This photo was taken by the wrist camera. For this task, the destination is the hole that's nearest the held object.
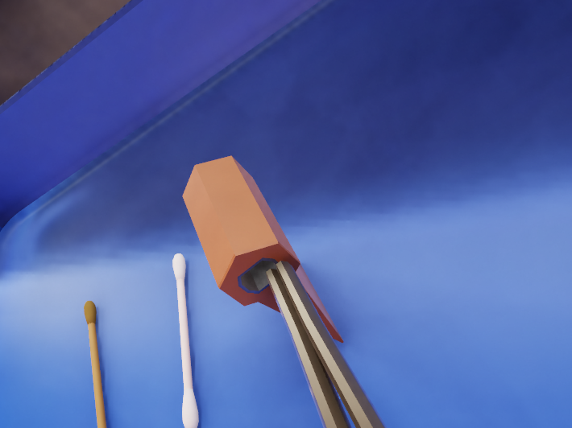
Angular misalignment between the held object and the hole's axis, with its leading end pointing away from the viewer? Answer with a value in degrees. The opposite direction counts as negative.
4
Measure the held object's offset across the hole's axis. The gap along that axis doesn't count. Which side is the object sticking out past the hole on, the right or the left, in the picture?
right
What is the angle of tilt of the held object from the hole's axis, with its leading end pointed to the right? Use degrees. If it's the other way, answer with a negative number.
1
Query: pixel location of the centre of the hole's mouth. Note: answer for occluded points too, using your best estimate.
[260, 276]
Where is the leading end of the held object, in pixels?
[279, 271]
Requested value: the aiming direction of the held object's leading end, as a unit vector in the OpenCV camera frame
[-0.31, -0.62, 0.72]
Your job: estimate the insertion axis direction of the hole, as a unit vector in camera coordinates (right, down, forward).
[-0.36, -0.66, 0.67]
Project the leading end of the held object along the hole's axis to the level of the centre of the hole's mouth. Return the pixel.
[277, 268]
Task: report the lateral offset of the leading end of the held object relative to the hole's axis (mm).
4.1 mm
